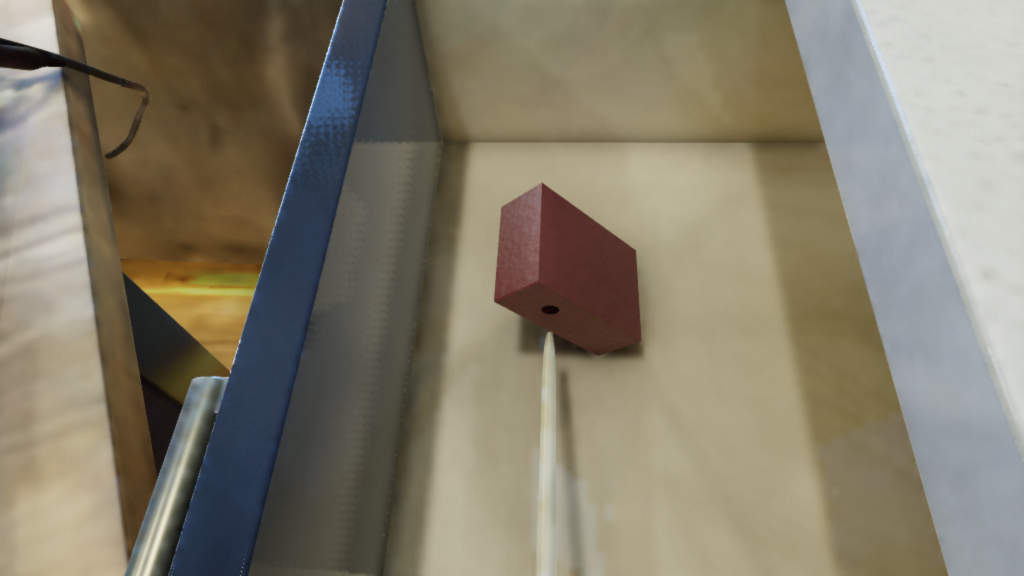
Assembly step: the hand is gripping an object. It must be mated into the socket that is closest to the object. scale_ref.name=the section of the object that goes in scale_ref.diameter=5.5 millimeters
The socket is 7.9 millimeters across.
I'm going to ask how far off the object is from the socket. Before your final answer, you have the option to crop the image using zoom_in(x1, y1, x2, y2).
zoom_in(520, 290, 620, 390)
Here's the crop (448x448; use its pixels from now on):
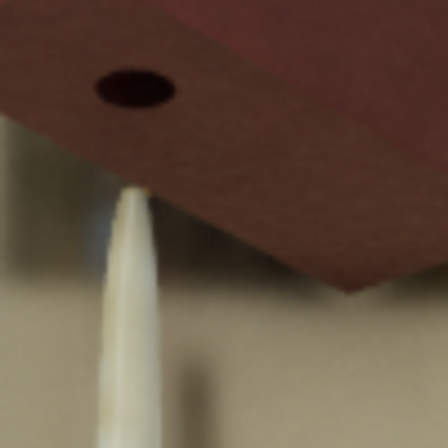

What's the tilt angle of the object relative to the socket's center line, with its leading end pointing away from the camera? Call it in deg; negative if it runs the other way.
23

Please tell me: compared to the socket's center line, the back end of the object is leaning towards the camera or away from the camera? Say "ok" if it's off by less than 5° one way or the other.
Towards

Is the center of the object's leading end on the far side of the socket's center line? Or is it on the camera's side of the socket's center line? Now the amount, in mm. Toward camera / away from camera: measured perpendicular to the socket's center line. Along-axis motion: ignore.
Far side, 8.5 mm

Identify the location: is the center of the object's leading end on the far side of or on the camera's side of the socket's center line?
Far side

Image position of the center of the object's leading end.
(133, 192)

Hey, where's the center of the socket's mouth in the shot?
(135, 89)

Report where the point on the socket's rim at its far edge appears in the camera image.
(134, 108)

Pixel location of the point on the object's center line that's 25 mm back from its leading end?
(129, 367)

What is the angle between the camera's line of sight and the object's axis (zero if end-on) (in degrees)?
41°

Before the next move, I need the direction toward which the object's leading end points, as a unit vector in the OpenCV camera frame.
[0.06, -0.59, 0.80]

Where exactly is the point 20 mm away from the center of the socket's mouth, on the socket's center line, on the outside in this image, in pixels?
(130, 273)

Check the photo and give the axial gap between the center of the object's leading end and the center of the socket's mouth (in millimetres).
7.1 mm

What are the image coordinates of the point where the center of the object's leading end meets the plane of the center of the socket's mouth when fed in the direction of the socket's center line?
(134, 130)

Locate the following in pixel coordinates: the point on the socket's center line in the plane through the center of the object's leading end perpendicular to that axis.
(133, 152)

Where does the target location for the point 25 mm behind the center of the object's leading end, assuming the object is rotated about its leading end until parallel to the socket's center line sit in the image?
(127, 426)

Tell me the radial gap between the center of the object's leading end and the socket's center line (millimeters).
8.5 mm
